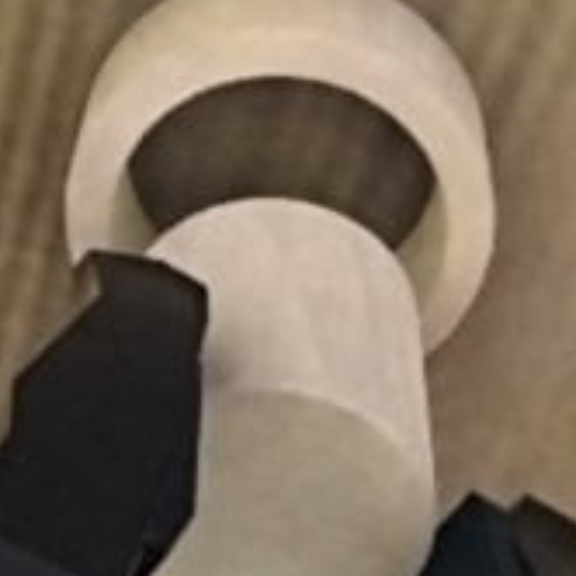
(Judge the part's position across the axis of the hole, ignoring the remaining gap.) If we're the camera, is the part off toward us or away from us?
away from us

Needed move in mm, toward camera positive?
9.2 mm
